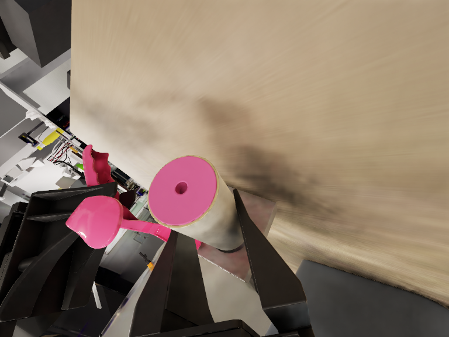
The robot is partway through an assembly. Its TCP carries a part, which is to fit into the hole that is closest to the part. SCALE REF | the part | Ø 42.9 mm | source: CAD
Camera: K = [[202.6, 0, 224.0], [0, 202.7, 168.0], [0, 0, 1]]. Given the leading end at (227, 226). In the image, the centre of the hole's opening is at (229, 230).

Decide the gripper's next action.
Swing the part's rear end 6 deg up in the image, pivoting on its leading end. Move the part 3 mm left and 4 mm up in the image. Then slide it straight in.
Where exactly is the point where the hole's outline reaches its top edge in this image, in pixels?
(229, 210)
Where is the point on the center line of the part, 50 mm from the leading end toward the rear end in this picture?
(210, 212)
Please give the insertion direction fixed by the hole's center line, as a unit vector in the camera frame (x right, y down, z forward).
[0.25, 0.55, 0.79]
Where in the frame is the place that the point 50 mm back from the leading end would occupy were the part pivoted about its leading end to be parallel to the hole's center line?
(211, 205)
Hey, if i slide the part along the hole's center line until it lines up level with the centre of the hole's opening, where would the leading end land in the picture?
(232, 234)
